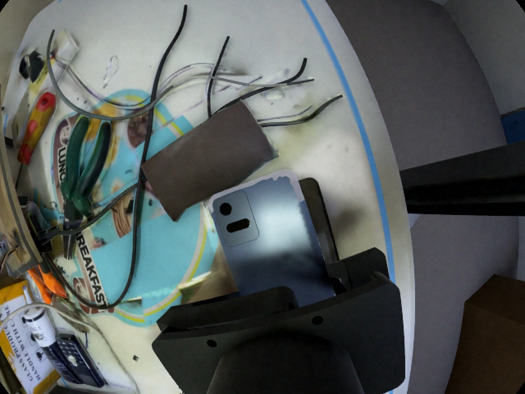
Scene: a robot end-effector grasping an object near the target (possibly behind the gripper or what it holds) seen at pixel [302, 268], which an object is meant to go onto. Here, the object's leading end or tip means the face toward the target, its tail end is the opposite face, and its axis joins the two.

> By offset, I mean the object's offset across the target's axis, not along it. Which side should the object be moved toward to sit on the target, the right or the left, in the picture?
right

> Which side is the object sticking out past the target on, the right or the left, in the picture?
left

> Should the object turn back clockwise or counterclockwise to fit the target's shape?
clockwise

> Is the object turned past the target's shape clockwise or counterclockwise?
counterclockwise

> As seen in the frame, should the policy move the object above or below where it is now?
Below

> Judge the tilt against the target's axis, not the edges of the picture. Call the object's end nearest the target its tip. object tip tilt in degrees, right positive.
11.2

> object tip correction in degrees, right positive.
-11.2
